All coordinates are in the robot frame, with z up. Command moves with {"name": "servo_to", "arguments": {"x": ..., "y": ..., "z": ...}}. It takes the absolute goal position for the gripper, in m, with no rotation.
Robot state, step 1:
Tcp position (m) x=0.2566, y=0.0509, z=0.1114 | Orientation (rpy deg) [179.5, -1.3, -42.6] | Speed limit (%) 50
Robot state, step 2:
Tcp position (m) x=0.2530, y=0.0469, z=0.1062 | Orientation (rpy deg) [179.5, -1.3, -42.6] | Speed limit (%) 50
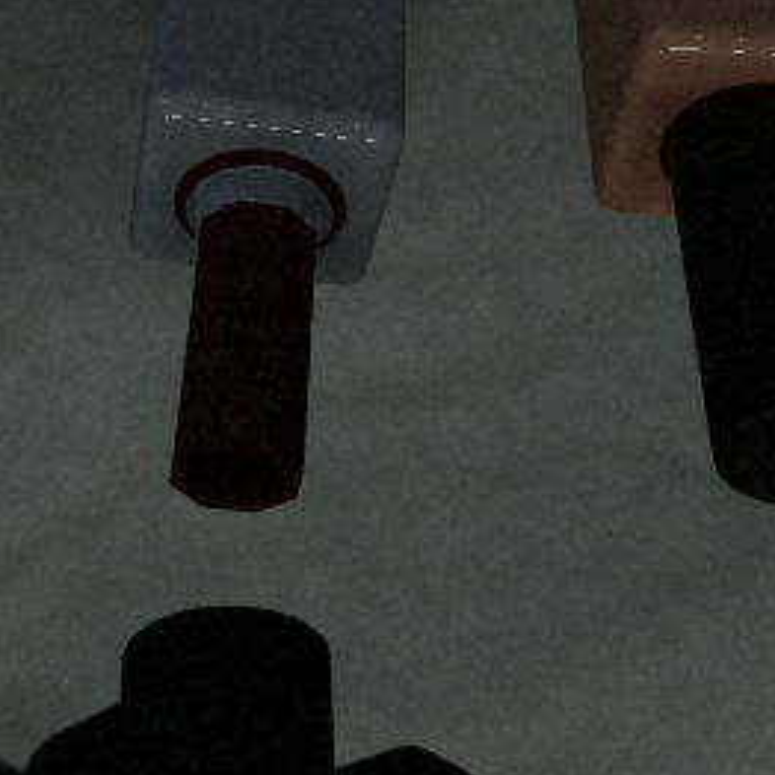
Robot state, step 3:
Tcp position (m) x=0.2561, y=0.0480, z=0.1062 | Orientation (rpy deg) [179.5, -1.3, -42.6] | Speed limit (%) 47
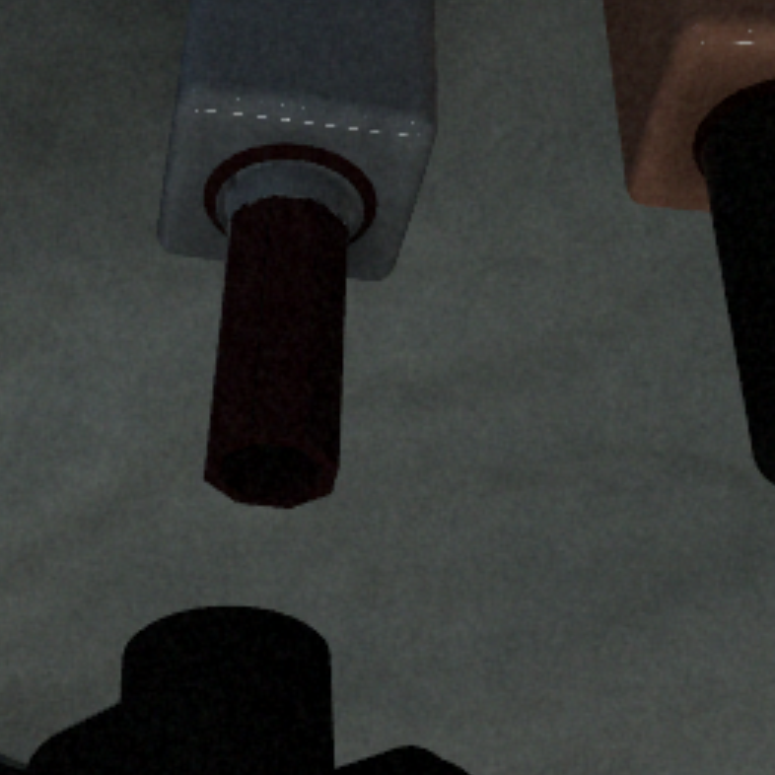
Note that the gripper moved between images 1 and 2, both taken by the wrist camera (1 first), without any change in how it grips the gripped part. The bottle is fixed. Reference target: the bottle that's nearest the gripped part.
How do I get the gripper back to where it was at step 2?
{"name": "servo_to", "arguments": {"x": 0.2530, "y": 0.0469, "z": 0.1062}}
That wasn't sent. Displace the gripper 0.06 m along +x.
{"name": "servo_to", "arguments": {"x": 0.3161, "y": 0.0480, "z": 0.1062}}
